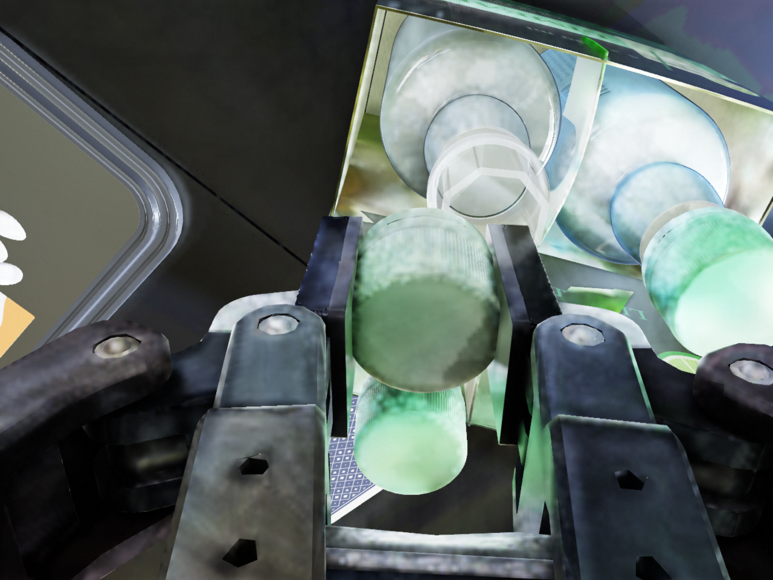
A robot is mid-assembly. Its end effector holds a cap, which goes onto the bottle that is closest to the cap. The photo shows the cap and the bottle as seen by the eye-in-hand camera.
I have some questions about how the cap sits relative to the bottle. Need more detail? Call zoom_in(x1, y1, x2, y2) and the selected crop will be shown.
zoom_in(210, 0, 620, 410)
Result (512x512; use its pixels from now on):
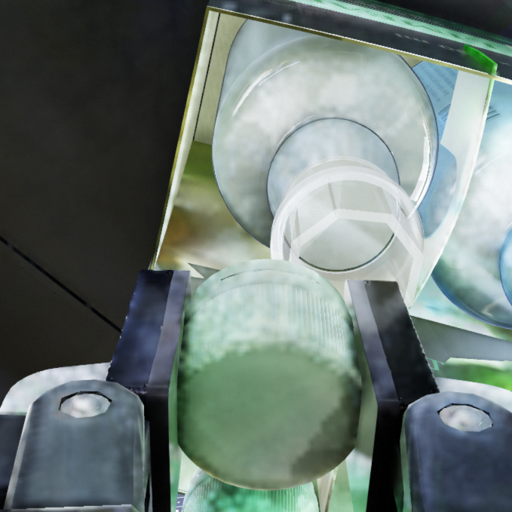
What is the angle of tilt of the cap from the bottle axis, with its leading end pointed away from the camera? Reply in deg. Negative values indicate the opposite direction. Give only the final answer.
-5
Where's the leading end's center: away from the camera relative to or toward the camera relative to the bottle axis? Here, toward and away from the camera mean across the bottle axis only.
away
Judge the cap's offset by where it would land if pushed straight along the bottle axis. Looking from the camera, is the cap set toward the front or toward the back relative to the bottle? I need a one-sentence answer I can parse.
It is set toward the back.
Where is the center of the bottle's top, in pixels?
(353, 273)
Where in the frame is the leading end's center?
(265, 335)
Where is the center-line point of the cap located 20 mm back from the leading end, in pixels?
(267, 420)
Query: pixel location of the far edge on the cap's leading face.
(276, 404)
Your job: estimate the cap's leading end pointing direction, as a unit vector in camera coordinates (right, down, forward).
[0.03, -0.56, 0.83]
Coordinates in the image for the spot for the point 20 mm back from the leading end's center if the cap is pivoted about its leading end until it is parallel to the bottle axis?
(266, 408)
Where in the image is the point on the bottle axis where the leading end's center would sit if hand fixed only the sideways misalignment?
(357, 293)
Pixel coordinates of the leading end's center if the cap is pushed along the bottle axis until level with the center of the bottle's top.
(265, 315)
